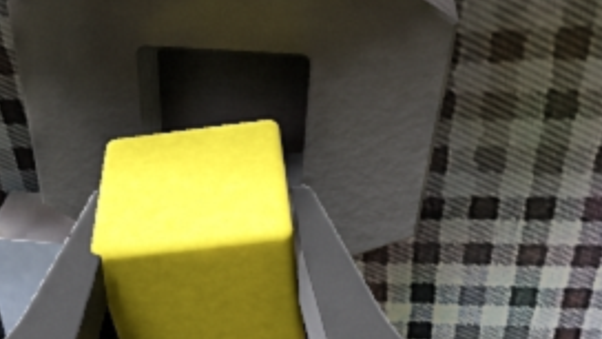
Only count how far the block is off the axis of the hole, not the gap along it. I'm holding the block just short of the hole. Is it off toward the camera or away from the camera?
It's off away from the camera.
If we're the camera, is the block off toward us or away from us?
away from us
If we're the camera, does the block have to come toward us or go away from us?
toward us
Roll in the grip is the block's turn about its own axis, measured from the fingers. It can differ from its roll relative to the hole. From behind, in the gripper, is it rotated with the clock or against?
against
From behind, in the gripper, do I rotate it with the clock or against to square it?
with
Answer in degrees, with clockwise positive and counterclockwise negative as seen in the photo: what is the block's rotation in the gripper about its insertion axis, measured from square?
-8°
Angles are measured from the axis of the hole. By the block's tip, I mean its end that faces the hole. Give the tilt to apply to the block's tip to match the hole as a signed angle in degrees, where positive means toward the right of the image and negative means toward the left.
+9°
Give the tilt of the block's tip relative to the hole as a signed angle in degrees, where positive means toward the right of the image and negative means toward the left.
-9°
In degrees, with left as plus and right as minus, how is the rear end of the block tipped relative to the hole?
-9°
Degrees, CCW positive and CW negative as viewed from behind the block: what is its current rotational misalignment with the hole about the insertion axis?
8°
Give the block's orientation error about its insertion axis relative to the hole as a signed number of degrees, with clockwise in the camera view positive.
-8°
